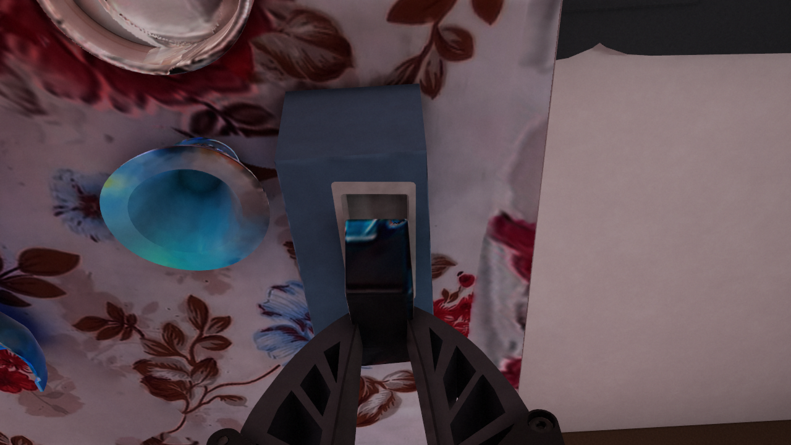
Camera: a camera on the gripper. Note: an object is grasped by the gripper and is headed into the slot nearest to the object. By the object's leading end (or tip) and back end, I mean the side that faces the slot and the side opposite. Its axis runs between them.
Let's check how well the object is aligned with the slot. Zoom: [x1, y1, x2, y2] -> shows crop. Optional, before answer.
[310, 160, 560, 410]
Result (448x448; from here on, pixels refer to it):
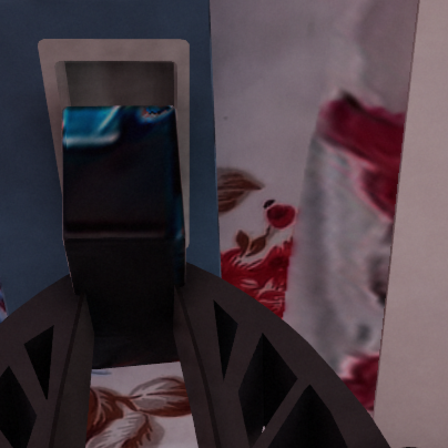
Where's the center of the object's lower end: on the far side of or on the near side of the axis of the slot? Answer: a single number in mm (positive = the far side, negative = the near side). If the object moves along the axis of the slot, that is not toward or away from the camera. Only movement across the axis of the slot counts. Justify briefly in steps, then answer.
Leading end at (127, 177), slot at (125, 153)
Gap along the axis ≈ 7.6 mm
Pushed straight in, it lands at (127, 146)
Its miss has a component of 6.9 px to the near side
Scale that way ≈ 3.99 px/mm
Offset = 6.9 / 3.99 = 1.7 mm
So: -1.7
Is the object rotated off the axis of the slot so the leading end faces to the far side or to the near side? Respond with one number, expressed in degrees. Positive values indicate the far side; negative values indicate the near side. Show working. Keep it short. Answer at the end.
Leading end at (127, 177)
20 mm back along its center line: (132, 275)
If it were straight, that would be at (129, 264)
The difference has a component of 13.1 px to the far side
At about 3.99 px/mm, that's 13.1 / 3.99 = 3.3 mm
Its back end leans asin(3.3 / 20) = 9° that way, so its leading end points to the near side
So: -9
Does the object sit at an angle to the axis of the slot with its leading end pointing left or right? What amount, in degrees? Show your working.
Leading end at (127, 177)
20 mm back along its center line: (132, 275)
If it were straight, that would be at (129, 264)
The difference has a component of 2.2 px right
At about 6.08 px/mm, that's 2.2 / 6.08 = 0.4 mm
Its back end leans asin(0.4 / 20) = 1° that way, so its leading end points left
So: 1° left
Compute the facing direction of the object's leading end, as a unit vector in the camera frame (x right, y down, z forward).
[-0.05, -0.78, 0.62]
